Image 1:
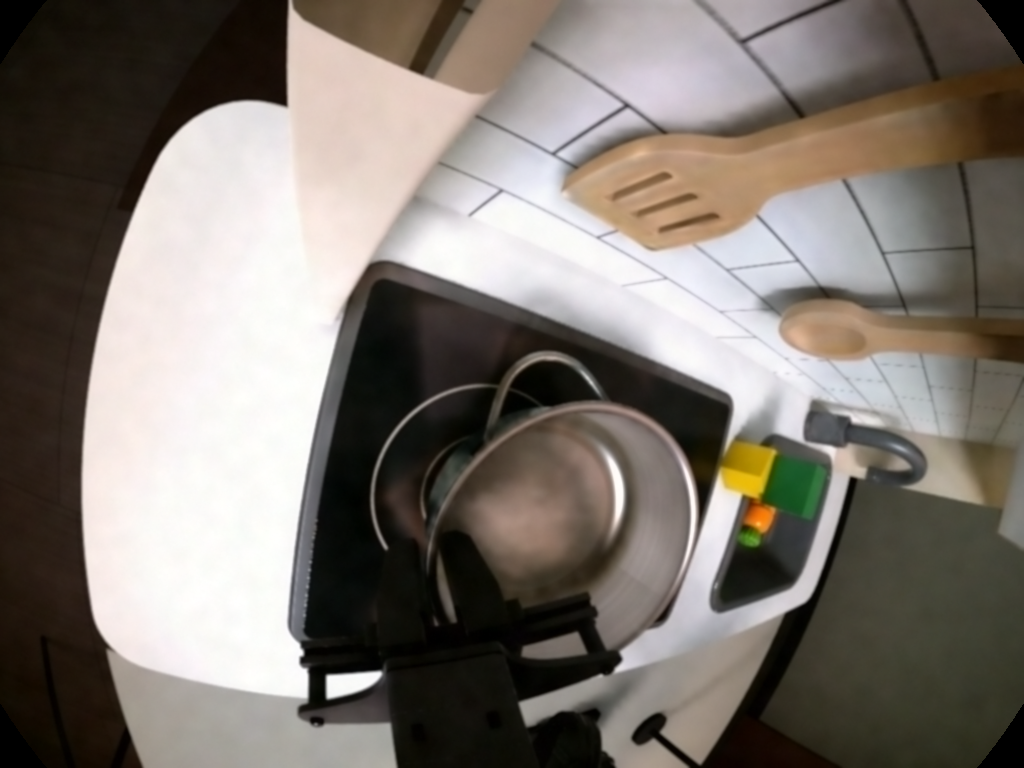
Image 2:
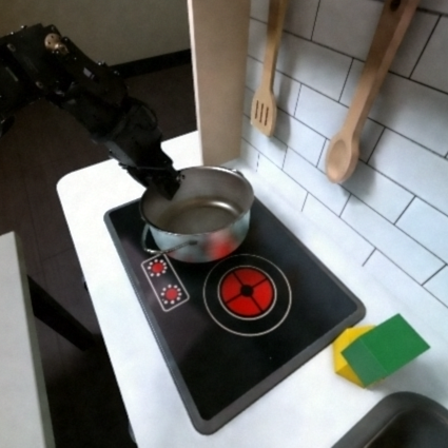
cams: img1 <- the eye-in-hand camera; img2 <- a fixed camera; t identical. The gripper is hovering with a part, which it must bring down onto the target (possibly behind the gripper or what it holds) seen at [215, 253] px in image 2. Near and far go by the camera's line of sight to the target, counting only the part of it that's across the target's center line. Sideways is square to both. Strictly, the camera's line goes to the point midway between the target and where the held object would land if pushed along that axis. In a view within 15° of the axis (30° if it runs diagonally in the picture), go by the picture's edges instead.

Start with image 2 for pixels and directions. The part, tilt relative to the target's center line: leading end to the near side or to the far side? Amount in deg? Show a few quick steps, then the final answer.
If it were straight, the part would be seen about 39° from end-on
It's seen about 47° from end-on
Its rear end leans 47 - 39 = 8° to the far side, so its leading end points to the near side
Answer: near side, 8 degrees
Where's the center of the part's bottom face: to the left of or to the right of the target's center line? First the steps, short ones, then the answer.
Leading end at (202, 230), target at (215, 253)
Gap along the axis ≈ 11.4 mm
Pushed straight on, it lands at (202, 236)
Its miss has a component of 12.0 px left
Scale that way ≈ 0.84 px/mm
Offset = 12.0 / 0.84 = 14.3 mm
Answer: left
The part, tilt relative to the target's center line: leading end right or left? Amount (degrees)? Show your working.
Leading end at (202, 230)
50 mm back along its center line: (196, 196)
If it were straight, that would be at (199, 200)
The difference has a component of 2.4 px left
At about 0.95 px/mm, that's 2.4 / 0.95 = 2.5 mm
Its rear end leans asin(2.5 / 50) = 3° that way, so its leading end points right
Answer: right, 3 degrees
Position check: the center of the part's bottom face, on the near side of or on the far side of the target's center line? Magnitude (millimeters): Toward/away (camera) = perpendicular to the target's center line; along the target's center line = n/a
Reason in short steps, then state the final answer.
Image 2: leading end at (202, 230), target at (215, 253)
Image 1: leading end at (533, 515), target at (568, 511)
Let g be the gap along the axis, d the offset away from image 2's camera, and s the offset to the right in image 2
s ≈ -14.2 mm
In image 2 it looks 27.8 mm out along the axis: 0.56 g + 0.83 d + 0.03 s = 27.8
In image 1 it looks -13.7 mm out along the axis: 0.66 g - 0.75 d + 0.09 s = -13.7
Solving: g = 11.2 mm, d = 26.4 mm
Answer: far side, 26.4 mm
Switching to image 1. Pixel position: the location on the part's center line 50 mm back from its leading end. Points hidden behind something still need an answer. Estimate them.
(581, 555)
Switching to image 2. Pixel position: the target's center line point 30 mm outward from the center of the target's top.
(215, 237)
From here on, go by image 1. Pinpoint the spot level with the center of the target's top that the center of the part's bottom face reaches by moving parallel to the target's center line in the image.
(522, 508)
